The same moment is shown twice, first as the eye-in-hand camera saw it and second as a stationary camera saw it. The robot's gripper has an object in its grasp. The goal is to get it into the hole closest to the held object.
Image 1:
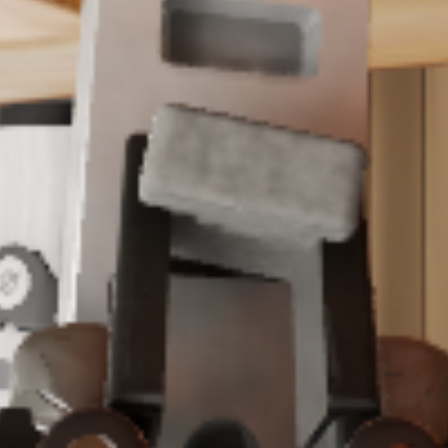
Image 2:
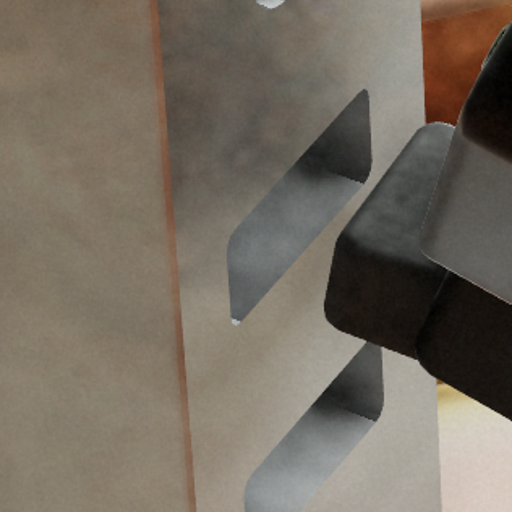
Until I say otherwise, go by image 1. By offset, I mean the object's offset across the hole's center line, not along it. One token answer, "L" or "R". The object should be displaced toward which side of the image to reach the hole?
R

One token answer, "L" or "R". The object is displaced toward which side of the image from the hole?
L

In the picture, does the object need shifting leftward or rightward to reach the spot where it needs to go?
It needs shifting rightward.

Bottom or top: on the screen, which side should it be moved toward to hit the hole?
bottom

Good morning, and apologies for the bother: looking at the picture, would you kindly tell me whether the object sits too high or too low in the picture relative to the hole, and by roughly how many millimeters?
Too high, by 0.8 mm

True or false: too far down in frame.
False

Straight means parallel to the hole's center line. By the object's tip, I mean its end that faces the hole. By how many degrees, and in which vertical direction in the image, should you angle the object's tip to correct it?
8° up

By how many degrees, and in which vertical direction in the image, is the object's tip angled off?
8° down

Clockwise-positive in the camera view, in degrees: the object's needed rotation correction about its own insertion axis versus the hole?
-10°

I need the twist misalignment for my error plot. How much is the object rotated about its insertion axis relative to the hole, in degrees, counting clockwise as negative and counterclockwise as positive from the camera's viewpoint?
-10°

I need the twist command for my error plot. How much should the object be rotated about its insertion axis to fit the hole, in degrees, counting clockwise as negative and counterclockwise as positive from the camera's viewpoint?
10°

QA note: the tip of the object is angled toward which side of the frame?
Right

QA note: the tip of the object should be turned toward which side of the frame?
Left

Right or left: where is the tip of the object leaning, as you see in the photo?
right
